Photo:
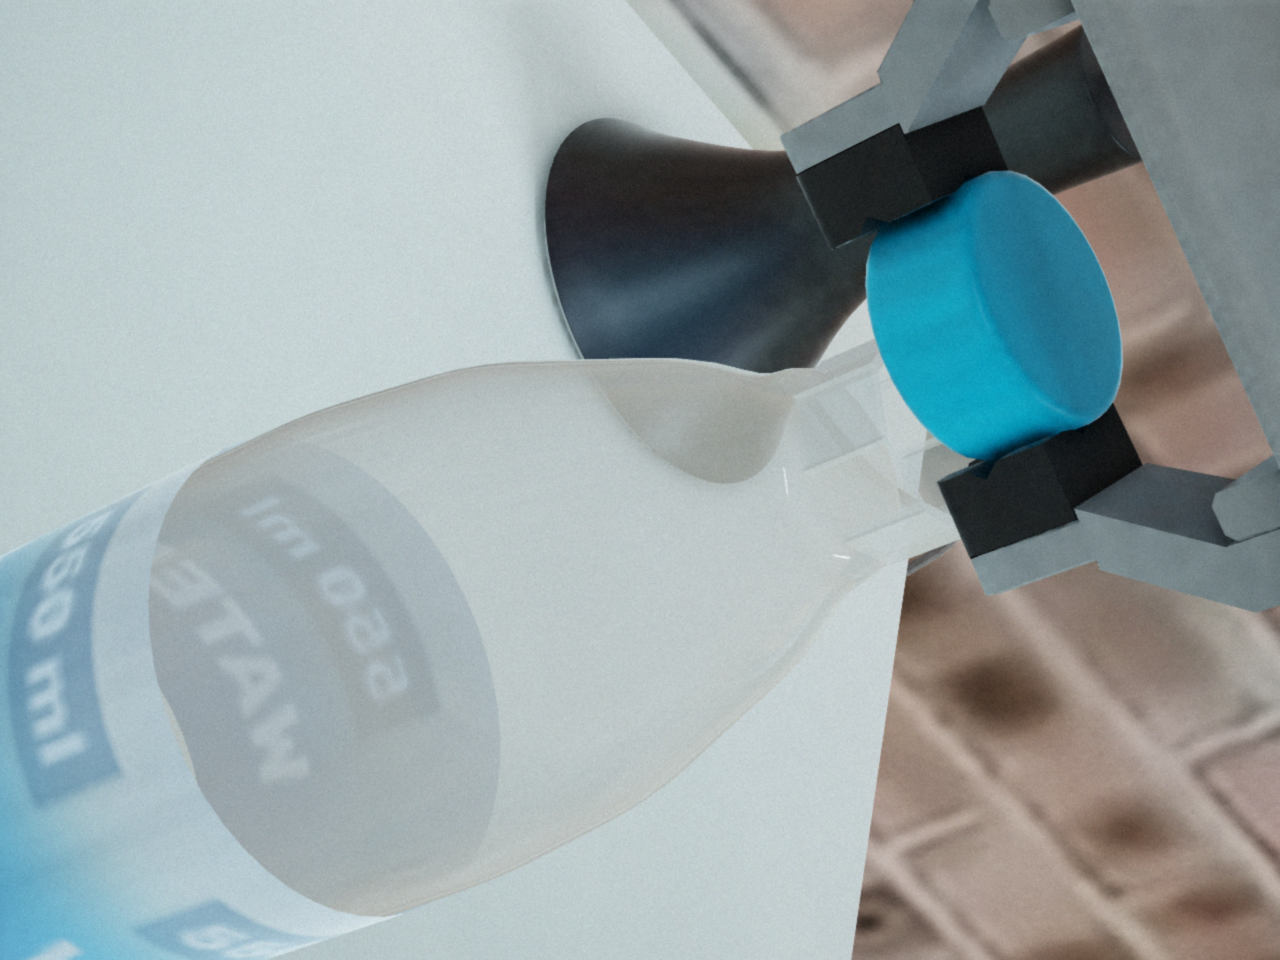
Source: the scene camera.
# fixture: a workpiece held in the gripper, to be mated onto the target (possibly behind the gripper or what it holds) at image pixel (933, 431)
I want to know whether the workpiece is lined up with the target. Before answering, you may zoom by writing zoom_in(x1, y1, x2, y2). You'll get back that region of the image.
zoom_in(620, 80, 1280, 740)
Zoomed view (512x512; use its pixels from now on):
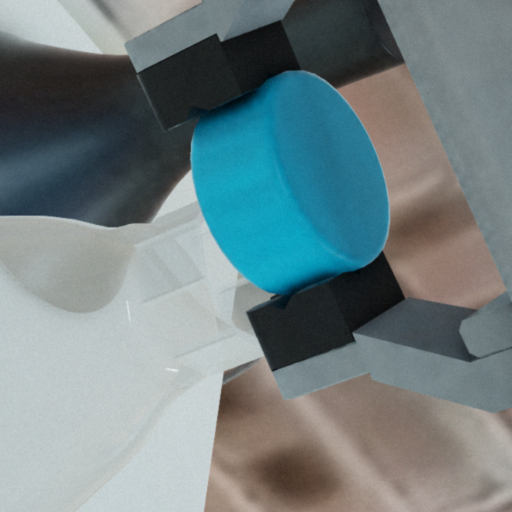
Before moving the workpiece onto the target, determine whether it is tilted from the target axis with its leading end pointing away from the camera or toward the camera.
Away
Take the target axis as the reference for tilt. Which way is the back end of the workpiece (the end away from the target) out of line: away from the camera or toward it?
Toward it
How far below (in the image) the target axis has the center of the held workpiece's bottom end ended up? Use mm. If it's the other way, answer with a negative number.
-9.6
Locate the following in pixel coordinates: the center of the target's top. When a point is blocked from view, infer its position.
(243, 272)
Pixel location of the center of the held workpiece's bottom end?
(251, 200)
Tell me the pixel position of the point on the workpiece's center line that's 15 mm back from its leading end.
(333, 165)
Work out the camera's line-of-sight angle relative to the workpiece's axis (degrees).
59.7°
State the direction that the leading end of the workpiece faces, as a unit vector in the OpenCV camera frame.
[-0.73, 0.31, 0.60]
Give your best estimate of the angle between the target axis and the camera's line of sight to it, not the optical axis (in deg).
63.6°
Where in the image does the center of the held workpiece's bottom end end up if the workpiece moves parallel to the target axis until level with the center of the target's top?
(224, 211)
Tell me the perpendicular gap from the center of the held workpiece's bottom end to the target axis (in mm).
9.7 mm
